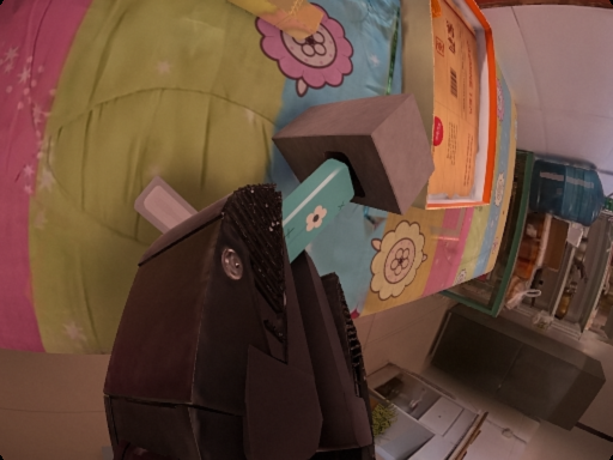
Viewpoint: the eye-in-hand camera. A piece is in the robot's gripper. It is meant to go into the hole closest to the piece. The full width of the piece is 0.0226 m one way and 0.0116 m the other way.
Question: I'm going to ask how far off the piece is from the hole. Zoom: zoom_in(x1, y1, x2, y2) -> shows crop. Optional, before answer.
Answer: zoom_in(260, 90, 420, 250)
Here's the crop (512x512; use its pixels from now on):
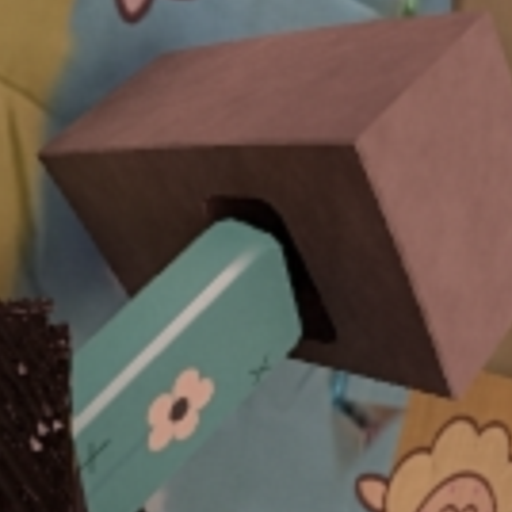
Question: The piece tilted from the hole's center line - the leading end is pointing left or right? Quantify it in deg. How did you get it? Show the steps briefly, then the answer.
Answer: Leading end at (268, 274)
30 mm back along its center line: (130, 412)
If it were straight, that would be at (136, 414)
The difference has a component of 6.0 px left
At about 7.31 px/mm, that's 6.0 / 7.31 = 0.8 mm
Its rear end leans asin(0.8 / 30) = 2° that way, so its leading end points right
Answer: 2° right
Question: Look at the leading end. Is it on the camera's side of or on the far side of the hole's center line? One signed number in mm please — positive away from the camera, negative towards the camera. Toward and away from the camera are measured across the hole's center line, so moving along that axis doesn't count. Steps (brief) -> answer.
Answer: Leading end at (268, 274), hole at (270, 271)
Gap along the axis ≈ 0.5 mm
Pushed straight in, it lands at (270, 272)
Its miss has a component of 0.7 px away from the camera
Scale that way ≈ 3.35 px/mm
Offset = 0.7 / 3.35 = 0.2 mm
Answer: 0.2
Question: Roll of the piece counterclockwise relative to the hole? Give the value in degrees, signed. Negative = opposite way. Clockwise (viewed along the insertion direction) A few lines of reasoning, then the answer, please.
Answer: Across its leading end, its midline runs from (242, 262) to (296, 287)
Matched to the hole, that would run from (245, 270) to (293, 279)
So it's rolled about 16° clockwise
Answer: -16
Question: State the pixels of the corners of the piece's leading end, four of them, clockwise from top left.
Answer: (225, 209), (282, 232), (308, 335), (256, 310)
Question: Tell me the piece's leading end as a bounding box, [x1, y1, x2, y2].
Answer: [225, 209, 308, 335]
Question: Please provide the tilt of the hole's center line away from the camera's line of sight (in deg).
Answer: 60
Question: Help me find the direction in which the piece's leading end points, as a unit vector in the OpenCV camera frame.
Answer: [0.68, -0.70, 0.23]
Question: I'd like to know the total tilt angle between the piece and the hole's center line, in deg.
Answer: 3
